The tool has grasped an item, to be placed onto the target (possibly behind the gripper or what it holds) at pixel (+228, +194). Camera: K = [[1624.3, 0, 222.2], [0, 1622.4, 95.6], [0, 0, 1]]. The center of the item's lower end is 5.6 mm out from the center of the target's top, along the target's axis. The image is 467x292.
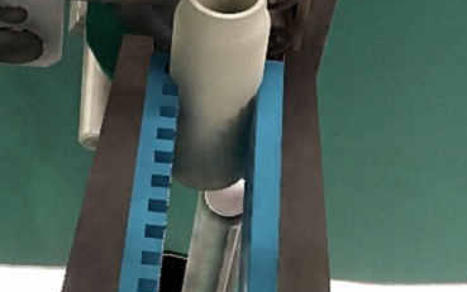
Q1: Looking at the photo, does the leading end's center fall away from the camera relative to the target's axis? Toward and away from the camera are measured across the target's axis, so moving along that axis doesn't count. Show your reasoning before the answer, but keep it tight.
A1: Leading end at (205,159), target at (228,194)
Gap along the axis ≈ 5.6 mm
Pushed straight on, it lands at (201,180)
Its miss has a component of 8.8 px away from the camera
Scale that way ≈ 6.82 px/mm
Offset = 8.8 / 6.82 = 1.3 mm
=> yes

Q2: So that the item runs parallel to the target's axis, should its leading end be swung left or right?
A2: left

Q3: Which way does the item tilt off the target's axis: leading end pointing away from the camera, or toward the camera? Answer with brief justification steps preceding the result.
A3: If it were straight, the item would be seen about 30° from end-on
It's seen about 39° from end-on
Its upper end leans 39 - 30 = 9° away from the camera, so its leading end points toward the camera
=> toward
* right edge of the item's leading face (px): (248,166)
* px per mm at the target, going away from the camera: 6.8
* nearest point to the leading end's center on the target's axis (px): (233,173)
